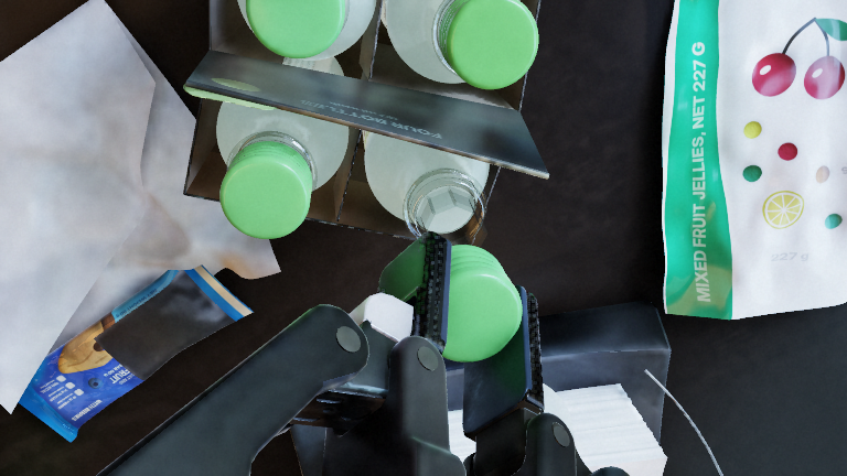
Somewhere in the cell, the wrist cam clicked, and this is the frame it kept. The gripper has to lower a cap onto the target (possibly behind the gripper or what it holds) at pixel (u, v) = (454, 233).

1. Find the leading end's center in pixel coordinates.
(456, 287)
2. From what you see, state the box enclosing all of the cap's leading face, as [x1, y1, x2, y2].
[409, 242, 503, 329]
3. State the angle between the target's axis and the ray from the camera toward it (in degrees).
24.9°
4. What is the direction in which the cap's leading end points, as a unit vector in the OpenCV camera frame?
[-0.18, -0.38, 0.91]
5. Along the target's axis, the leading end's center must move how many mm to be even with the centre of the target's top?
30.7 mm
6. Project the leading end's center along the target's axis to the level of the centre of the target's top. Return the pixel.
(441, 240)
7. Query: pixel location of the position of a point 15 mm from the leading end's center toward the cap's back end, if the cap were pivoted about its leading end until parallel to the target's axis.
(466, 315)
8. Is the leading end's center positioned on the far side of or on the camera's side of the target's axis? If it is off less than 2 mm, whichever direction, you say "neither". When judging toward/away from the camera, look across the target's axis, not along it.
neither
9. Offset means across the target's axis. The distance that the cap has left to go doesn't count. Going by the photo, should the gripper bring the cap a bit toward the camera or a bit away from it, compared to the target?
A bit toward the camera, 0.7 mm.
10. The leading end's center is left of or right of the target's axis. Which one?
left
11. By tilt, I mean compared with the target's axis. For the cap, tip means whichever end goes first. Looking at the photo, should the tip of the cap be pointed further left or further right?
It should be pointed further right.
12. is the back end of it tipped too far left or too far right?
right
